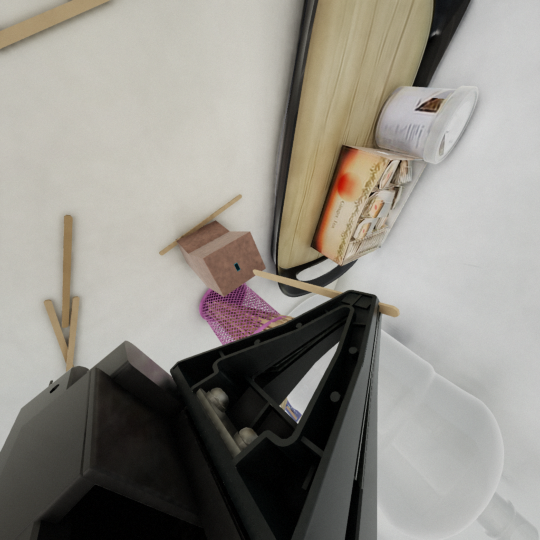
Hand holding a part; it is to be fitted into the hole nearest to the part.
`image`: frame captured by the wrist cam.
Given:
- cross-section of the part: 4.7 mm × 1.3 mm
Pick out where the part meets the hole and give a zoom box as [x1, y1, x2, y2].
[210, 210, 310, 310]
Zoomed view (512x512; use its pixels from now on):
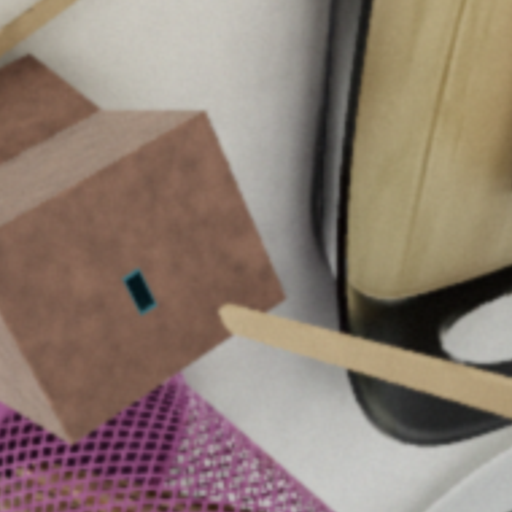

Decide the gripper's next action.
It's lined up and straight, so push it straight in.
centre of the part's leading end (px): (225, 317)
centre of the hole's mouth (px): (139, 292)
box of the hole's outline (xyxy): [125, 271, 154, 311]
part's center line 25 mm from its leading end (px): (320, 344)
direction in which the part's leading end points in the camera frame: [-0.57, -0.14, 0.81]
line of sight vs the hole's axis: 27 degrees
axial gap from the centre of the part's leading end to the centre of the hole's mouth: 29.9 mm
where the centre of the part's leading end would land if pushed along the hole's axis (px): (138, 291)
